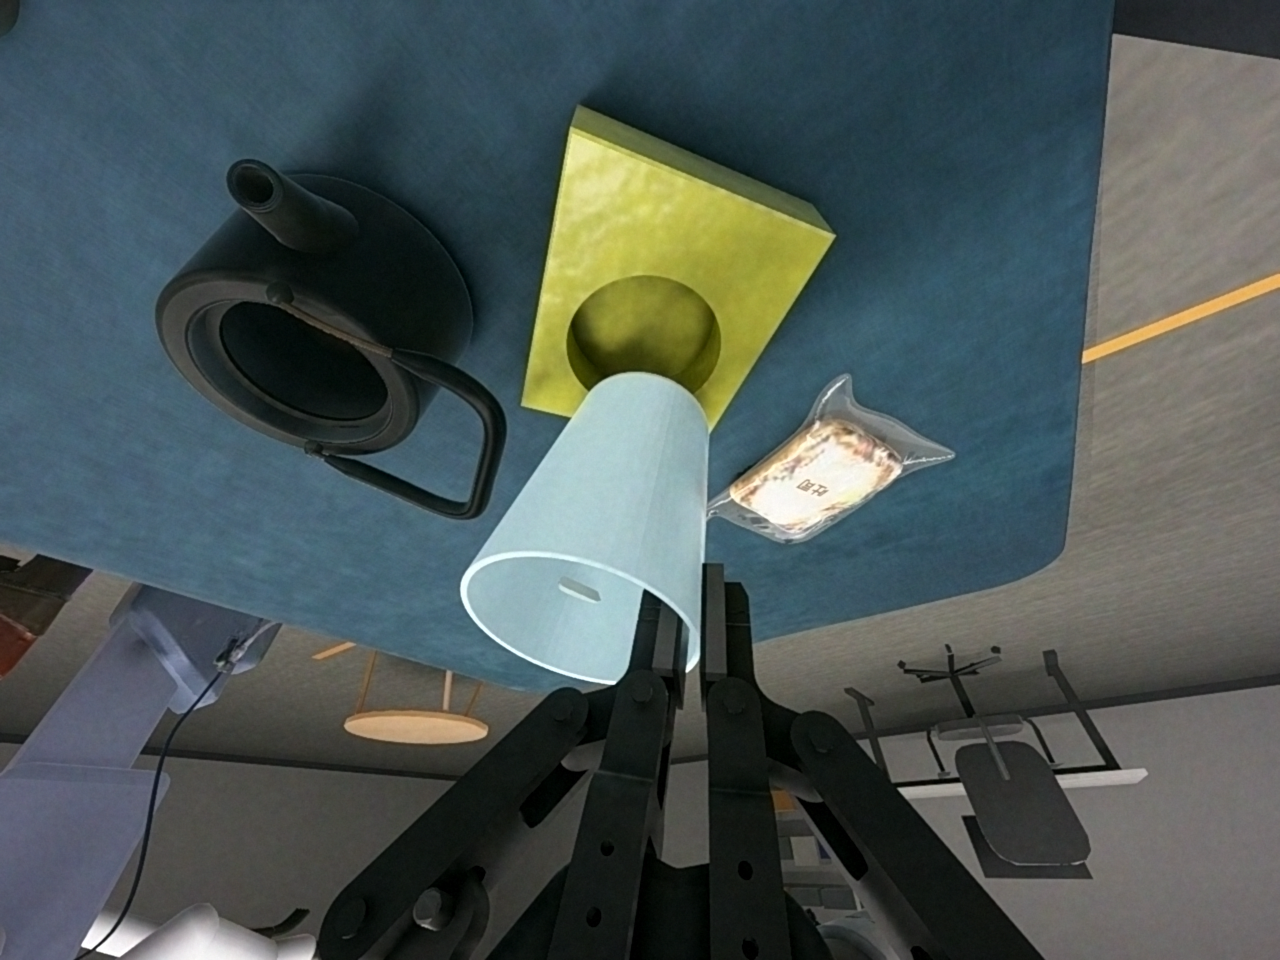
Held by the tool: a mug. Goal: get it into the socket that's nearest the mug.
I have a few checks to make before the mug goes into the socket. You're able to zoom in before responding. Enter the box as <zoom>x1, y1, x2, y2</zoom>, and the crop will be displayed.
<zoom>390, 190, 930, 730</zoom>
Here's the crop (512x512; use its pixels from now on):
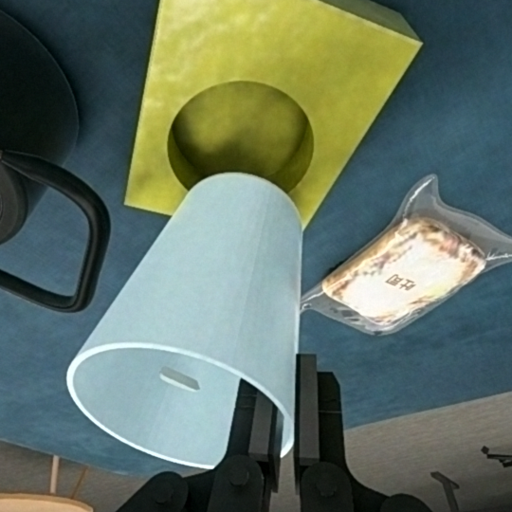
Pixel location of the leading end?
(240, 227)
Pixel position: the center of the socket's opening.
(240, 153)
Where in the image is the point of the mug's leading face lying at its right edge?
(302, 232)
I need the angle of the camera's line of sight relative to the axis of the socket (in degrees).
33.8 deg
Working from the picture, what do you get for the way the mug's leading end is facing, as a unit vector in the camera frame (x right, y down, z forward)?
[0.20, -0.67, 0.71]
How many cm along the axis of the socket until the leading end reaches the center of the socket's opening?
1.14 cm
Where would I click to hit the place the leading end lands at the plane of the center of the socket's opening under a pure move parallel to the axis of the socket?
(239, 212)
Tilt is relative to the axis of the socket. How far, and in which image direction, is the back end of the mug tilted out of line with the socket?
12.5° to the left
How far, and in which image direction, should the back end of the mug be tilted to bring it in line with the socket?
12.5° to the right
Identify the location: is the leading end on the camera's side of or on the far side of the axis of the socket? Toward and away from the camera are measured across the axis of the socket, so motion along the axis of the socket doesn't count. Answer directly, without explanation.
far side
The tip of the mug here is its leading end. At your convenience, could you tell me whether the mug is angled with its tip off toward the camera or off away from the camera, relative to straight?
Away
